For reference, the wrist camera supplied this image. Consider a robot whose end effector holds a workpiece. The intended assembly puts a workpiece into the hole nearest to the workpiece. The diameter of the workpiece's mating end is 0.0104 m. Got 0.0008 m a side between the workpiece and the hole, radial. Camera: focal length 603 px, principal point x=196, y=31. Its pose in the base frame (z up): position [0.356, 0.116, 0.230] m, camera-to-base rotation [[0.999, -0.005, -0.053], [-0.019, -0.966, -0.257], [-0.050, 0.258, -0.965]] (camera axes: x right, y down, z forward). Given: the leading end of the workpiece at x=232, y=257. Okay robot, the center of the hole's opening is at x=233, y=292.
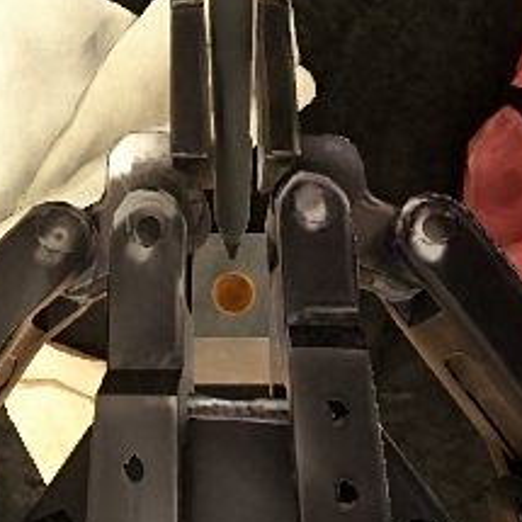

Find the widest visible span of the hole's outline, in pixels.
39 px

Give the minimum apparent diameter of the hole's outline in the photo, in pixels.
38 px

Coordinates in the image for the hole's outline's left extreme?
x=214, y=292

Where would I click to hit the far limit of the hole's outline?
x=233, y=274

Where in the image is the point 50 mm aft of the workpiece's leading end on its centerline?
x=231, y=138

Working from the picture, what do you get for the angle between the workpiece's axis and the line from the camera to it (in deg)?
36°

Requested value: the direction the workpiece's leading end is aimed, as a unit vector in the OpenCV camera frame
[0.04, 0.83, 0.56]

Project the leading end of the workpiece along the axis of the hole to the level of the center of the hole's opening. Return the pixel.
x=232, y=272

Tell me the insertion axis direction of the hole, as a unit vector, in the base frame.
[0.00, -0.89, -0.45]

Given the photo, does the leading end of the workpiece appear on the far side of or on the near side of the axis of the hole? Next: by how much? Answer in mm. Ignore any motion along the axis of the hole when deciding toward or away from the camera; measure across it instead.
Far side, 7 mm

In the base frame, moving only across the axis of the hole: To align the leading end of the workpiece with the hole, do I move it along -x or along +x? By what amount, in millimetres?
0 mm

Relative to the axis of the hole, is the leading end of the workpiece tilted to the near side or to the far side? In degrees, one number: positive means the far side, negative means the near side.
-8

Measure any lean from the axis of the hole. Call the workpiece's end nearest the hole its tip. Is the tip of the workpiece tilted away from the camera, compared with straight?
No

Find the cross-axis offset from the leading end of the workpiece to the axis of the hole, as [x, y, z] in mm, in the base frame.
[0.4, -3.1, 6.0]

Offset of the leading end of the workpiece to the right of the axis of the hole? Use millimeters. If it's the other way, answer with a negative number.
0
